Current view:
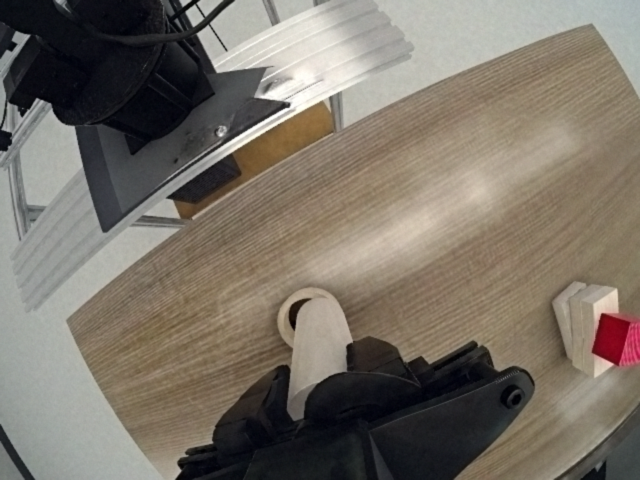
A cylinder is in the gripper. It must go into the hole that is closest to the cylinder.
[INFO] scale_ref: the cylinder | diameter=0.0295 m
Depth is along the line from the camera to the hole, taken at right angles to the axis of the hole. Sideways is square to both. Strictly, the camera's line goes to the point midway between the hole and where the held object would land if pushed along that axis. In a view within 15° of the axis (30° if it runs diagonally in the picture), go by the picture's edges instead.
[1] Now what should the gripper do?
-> Tilt the cylinder's rear end 8.5 degrees to the left and 2.3 degrees toward the viewer, pivoting on its leading end. Shift the cylinder 5.8 mm to the left and 5.6 mm away from the viewer. Then guide it straight in.

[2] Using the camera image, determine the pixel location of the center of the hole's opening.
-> (309, 323)

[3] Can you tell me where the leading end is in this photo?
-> (320, 320)

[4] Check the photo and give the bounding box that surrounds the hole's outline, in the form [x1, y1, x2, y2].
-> [284, 298, 335, 347]

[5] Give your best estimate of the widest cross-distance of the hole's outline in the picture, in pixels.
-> 52

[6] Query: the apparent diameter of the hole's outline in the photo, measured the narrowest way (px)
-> 48

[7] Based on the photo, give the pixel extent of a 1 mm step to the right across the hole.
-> 1.6

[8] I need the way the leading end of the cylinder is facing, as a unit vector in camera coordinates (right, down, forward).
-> [-0.03, -0.10, 0.99]

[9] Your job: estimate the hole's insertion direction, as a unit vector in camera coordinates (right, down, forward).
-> [0.09, -0.01, 1.00]

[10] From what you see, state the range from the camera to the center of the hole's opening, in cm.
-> 19.2 cm

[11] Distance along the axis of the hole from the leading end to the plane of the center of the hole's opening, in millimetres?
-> 2.7 mm

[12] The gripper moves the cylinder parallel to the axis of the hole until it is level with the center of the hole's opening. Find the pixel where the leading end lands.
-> (321, 319)

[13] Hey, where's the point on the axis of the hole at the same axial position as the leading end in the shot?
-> (308, 324)

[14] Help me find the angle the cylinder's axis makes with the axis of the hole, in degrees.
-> 8.8
